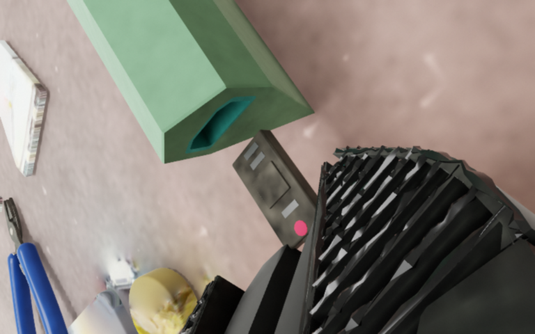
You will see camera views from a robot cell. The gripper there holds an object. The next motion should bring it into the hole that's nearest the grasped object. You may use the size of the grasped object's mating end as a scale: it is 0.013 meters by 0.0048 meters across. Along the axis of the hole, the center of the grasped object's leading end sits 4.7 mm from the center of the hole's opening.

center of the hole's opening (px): (217,126)
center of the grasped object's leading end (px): (249,147)
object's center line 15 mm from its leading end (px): (282,195)
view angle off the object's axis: 63°
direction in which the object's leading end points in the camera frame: [-0.52, -0.76, 0.39]
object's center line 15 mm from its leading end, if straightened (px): (283,198)

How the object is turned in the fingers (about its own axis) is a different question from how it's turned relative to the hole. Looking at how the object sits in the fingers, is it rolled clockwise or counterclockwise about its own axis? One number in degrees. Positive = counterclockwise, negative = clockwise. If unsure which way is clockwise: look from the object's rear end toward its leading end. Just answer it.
-2

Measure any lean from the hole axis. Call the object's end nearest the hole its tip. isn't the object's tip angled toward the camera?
no

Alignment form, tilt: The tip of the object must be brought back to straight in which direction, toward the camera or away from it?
The tip must be brought back 11° toward the camera.

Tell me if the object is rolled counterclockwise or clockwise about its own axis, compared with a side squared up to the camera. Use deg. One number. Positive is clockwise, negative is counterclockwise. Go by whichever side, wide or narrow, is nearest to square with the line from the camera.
-34

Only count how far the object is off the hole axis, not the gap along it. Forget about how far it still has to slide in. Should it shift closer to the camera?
Yes

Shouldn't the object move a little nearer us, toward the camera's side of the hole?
Yes
